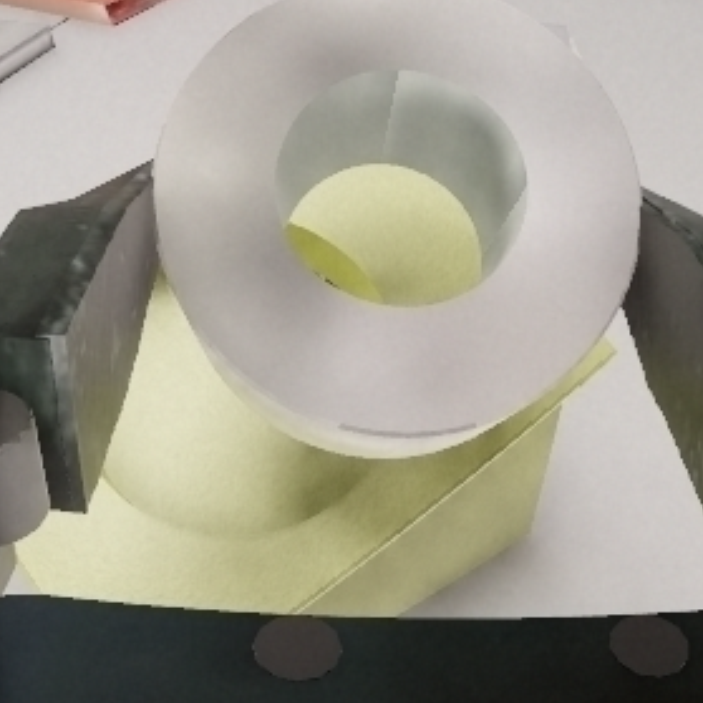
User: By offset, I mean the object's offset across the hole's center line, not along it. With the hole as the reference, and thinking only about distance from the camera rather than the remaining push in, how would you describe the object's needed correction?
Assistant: Closer to the camera
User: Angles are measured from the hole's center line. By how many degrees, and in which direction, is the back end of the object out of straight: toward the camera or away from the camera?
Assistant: 6°, toward the camera
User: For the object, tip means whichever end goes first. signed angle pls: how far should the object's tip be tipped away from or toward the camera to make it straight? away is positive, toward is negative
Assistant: -6°
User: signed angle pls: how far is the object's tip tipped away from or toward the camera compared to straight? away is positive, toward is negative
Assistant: +6°
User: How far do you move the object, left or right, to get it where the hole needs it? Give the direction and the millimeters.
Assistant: 25.2 mm left
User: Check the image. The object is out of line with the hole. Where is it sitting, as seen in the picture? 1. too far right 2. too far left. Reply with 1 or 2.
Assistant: 1
